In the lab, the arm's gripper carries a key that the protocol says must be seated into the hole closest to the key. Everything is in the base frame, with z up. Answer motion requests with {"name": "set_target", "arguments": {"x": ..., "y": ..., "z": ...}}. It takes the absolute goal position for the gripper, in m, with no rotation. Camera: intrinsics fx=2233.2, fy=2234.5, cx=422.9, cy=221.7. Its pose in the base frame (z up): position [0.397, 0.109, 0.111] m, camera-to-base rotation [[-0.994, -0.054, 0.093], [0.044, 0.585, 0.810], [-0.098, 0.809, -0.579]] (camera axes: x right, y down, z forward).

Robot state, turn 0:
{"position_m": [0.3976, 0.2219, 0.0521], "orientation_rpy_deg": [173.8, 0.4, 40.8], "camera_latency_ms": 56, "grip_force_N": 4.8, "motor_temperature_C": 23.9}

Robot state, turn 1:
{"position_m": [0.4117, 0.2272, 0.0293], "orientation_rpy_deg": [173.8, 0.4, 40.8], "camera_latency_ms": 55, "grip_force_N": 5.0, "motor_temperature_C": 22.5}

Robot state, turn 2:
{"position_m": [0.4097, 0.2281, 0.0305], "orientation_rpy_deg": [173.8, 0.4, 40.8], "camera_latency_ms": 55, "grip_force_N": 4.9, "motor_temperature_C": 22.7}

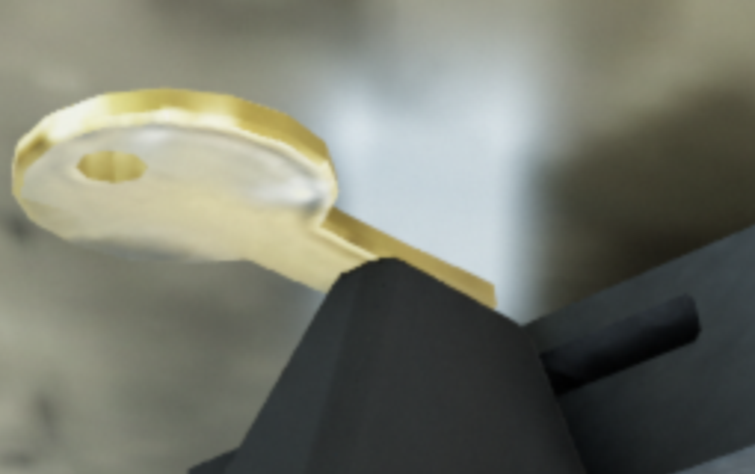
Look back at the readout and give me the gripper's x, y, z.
[0.4097, 0.2281, 0.0305]
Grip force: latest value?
4.9 N
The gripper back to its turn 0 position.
{"name": "set_target", "arguments": {"x": 0.3976, "y": 0.2219, "z": 0.0521}}
